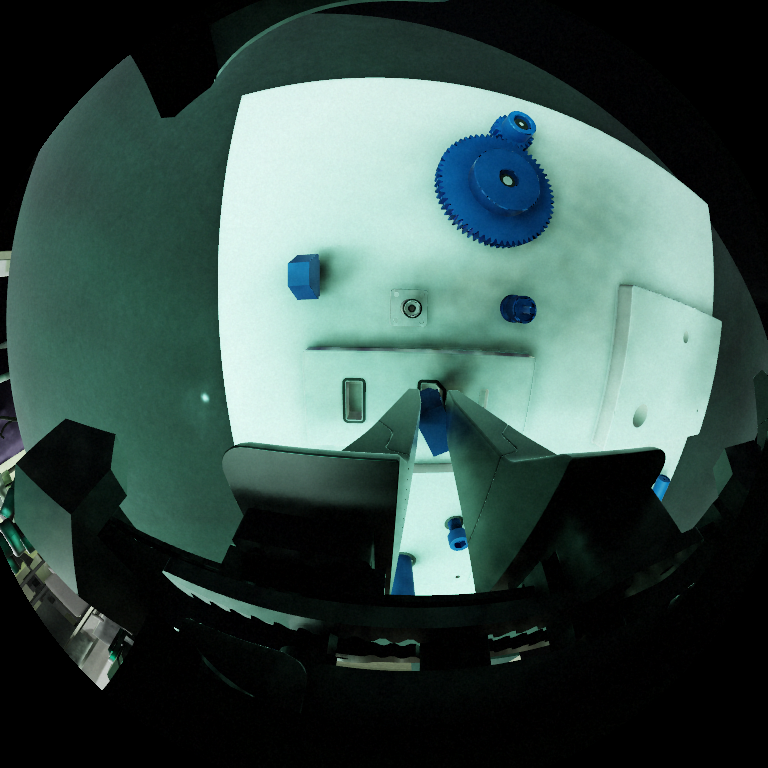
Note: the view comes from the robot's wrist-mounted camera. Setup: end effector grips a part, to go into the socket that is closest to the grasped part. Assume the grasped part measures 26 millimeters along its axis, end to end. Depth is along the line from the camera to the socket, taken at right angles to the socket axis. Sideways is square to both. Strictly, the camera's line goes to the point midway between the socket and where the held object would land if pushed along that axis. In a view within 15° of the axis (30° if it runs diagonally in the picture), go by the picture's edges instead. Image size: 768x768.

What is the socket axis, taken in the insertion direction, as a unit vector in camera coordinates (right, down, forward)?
[-0.01, -0.28, 0.96]
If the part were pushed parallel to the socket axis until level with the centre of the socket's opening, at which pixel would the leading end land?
[431, 401]
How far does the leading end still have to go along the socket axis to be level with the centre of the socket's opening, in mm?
2.9 mm
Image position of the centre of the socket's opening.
[431, 402]
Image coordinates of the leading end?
[432, 403]
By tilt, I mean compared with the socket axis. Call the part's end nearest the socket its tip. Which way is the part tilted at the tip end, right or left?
Right
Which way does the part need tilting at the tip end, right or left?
Left
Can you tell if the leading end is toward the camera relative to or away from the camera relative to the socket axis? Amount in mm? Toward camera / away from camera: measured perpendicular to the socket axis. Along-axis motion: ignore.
0.5 mm toward
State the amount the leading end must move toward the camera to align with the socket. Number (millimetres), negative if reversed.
-0.5
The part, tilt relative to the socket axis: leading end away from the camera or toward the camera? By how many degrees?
3° toward
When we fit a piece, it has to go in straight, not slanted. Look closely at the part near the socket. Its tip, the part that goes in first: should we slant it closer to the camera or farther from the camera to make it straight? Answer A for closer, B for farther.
B
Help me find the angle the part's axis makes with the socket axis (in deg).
7
